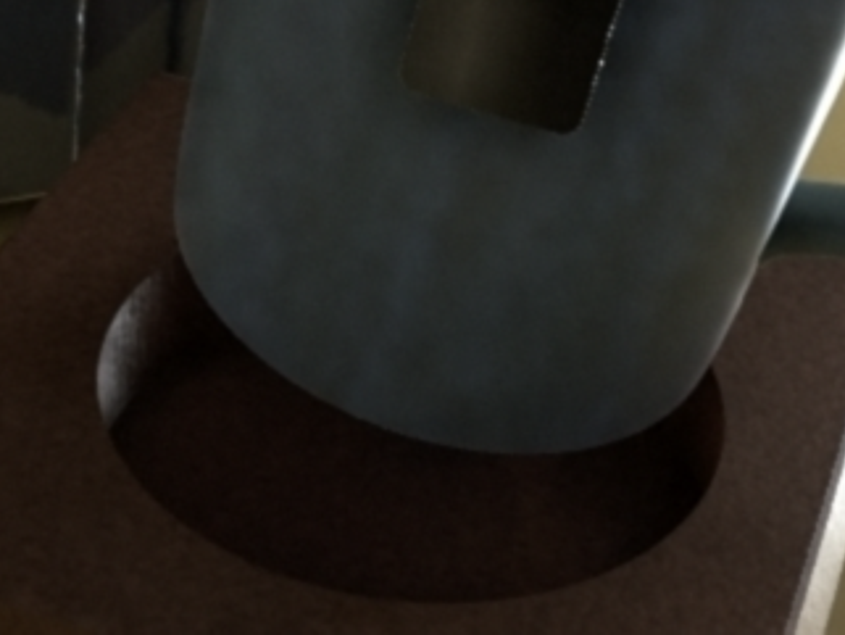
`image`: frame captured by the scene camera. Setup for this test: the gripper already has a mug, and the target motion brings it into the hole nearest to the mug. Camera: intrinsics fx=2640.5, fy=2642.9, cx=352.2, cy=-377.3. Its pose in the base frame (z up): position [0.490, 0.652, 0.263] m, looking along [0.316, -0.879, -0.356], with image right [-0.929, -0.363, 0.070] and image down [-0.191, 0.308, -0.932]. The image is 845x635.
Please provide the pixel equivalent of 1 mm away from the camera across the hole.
4.6
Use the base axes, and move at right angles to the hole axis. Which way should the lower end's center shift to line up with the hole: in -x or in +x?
-x
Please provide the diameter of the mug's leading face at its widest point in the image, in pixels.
562 px
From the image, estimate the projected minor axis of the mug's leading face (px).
345 px
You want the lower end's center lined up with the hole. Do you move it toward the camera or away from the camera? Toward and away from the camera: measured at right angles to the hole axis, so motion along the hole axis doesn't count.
Toward
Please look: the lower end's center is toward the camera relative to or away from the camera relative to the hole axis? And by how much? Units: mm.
Away, 13.9 mm
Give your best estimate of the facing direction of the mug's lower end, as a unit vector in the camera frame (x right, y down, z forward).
[-0.23, 0.88, 0.42]
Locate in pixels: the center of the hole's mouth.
x=411, y=381
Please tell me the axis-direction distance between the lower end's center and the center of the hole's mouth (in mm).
11.7 mm
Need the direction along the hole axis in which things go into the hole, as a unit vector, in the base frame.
[0.00, 0.00, -1.00]
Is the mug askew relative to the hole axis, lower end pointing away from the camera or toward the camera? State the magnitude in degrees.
Away, 4 deg
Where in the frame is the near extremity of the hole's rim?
x=389, y=600
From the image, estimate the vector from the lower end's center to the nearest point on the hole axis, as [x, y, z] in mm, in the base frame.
[-1.1, 14.1, 0.0]
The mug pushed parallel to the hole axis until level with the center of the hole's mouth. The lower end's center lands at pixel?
x=438, y=322
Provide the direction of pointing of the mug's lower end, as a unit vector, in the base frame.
[0.18, -0.01, -0.98]
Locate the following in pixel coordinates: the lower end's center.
x=445, y=252
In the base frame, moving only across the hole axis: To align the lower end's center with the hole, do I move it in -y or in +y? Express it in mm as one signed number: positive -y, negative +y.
-14.1
